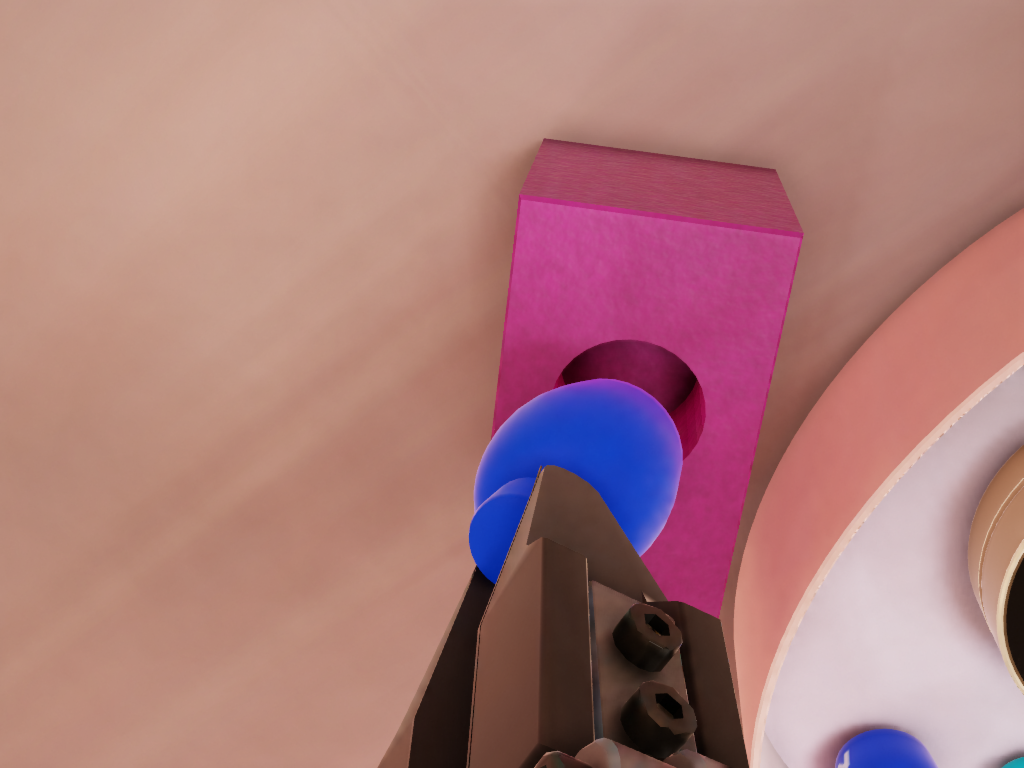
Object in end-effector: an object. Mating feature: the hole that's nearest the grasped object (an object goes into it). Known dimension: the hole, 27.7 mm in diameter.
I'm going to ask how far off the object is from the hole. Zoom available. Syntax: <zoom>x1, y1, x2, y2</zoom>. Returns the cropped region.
<zoom>440, 190, 890, 640</zoom>
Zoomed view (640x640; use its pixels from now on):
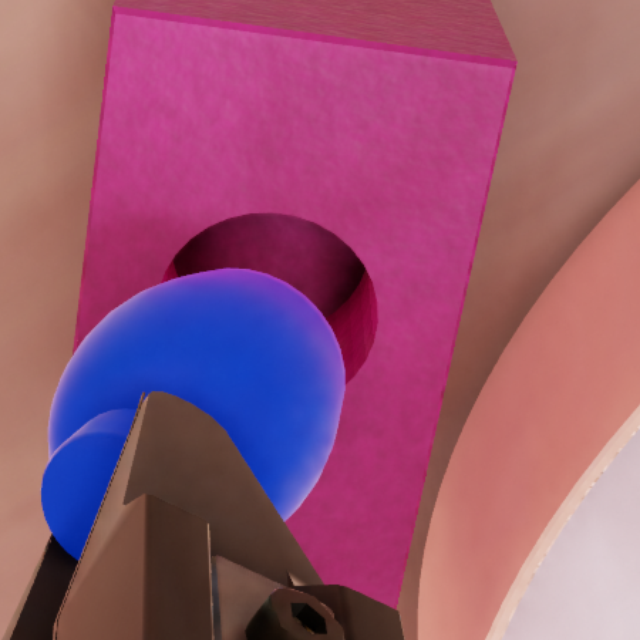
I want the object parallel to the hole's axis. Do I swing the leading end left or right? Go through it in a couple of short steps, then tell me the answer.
Leading end at [243, 368]
10 mm back along its center line: [215, 396]
If it were straight, that would be at [240, 411]
The difference has a component of 25.6 px left
At about 9.66 px/mm, that's 25.6 / 9.66 = 2.7 mm
Its rear end leans asin(2.7 / 10) = 16° that way, so its leading end points right
So: left
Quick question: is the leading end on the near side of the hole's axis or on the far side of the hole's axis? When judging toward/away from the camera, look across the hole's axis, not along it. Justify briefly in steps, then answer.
Leading end at [243, 368], hole at [266, 315]
Gap along the axis ≈ 27.3 mm
Pushed straight in, it lands at [250, 271]
Its miss has a component of 43.3 px to the near side
Scale that way ≈ 7.31 px/mm
Offset = 43.3 / 7.31 = 5.9 mm
So: near side
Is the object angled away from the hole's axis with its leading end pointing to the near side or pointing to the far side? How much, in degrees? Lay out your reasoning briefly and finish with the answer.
Leading end at [243, 368]
10 mm back along its center line: [215, 396]
If it were straight, that would be at [240, 411]
The difference has a component of 10.9 px to the near side
At about 8.56 px/mm, that's 10.9 / 8.56 = 1.3 mm
Its rear end leans asin(1.3 / 10) = 7° that way, so its leading end points to the far side
So: far side, 7 degrees
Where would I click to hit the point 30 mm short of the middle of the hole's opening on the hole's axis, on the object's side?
[260, 429]
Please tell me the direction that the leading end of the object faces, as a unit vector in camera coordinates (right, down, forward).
[0.37, -0.24, 0.90]
